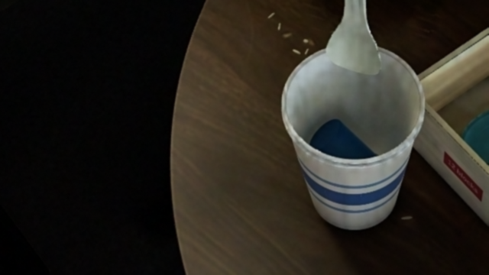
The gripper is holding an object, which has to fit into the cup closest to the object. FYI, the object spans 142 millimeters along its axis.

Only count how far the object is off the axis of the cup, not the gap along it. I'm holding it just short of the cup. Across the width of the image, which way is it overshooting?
To the right.
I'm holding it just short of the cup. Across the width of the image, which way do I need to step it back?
To the left.
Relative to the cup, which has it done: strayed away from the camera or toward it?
away
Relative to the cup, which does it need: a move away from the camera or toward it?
toward
